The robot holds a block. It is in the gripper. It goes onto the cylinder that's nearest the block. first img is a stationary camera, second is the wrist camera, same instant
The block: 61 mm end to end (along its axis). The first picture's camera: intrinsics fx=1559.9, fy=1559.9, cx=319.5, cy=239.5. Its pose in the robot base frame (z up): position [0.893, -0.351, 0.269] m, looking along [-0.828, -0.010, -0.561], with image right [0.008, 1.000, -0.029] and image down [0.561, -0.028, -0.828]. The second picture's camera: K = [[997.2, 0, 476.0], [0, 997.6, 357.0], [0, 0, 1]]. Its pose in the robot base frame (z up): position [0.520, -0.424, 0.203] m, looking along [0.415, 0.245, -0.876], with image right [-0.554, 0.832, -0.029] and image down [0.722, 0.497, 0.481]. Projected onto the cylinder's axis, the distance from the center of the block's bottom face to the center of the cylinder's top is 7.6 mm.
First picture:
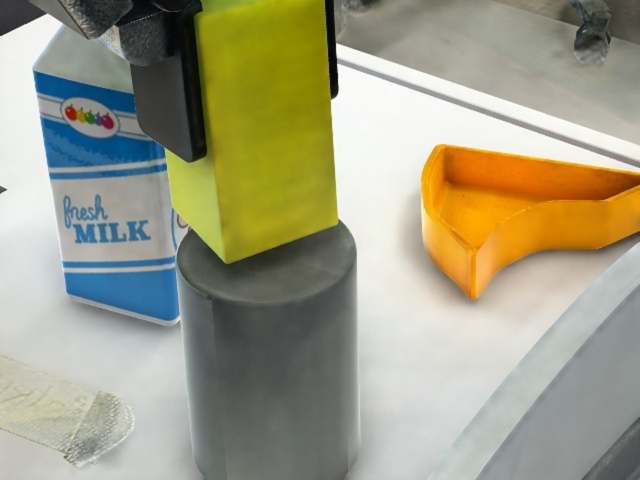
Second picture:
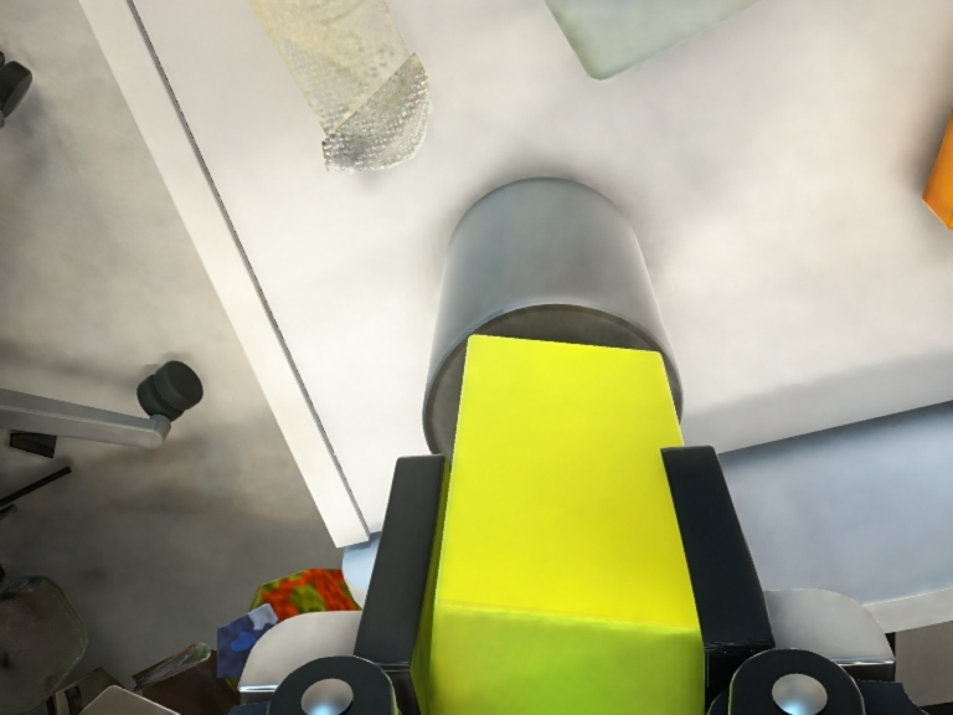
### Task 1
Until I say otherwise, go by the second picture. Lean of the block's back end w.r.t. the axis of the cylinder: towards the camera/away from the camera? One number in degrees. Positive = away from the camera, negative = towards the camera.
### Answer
-1.5
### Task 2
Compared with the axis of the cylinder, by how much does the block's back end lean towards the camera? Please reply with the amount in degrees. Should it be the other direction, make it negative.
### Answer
1.5
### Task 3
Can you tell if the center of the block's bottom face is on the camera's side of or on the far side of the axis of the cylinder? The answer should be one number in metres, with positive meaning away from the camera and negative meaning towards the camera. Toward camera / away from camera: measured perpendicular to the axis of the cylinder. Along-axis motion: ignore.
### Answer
-0.0036
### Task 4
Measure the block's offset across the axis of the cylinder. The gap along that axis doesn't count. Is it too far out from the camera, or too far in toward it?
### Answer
Too far in toward the camera, 3.6 mm.
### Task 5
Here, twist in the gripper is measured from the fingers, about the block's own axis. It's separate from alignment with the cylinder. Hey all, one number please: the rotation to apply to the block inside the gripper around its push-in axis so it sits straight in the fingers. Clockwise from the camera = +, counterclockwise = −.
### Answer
-10.0°
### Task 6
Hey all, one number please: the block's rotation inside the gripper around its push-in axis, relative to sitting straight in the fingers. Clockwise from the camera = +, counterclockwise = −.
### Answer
10.0°
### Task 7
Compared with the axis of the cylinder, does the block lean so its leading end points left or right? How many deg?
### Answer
Right, 1.0°
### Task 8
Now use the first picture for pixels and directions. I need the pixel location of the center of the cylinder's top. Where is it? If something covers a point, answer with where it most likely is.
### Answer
(264, 250)
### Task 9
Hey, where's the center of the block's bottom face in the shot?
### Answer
(254, 217)
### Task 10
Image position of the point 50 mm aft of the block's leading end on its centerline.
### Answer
(235, 23)
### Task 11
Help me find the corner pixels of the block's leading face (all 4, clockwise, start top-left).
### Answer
(171, 208), (280, 171), (340, 225), (226, 266)
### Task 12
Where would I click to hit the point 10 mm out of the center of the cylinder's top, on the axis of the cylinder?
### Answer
(262, 215)
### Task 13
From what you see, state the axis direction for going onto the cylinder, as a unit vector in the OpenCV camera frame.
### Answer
[0.03, 0.83, 0.56]
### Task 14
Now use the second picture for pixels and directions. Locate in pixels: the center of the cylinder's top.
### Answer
(552, 416)
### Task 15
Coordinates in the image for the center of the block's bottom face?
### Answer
(554, 422)
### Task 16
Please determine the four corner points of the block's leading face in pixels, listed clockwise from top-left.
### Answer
(468, 331), (662, 350), (632, 506), (455, 489)
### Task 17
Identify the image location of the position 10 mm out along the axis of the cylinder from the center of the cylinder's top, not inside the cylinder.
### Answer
(554, 450)
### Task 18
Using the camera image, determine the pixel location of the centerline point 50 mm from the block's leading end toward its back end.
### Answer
(562, 648)
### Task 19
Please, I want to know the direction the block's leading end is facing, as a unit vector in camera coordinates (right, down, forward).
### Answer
[0.05, -0.46, 0.89]
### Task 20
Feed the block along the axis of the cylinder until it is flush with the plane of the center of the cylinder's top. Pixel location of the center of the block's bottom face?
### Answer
(552, 398)
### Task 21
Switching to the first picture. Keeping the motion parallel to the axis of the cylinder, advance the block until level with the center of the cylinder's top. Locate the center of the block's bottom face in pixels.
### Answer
(256, 243)
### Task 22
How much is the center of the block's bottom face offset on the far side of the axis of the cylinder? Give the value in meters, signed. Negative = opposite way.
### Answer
0.0031
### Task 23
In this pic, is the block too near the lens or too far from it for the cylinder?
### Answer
Too far
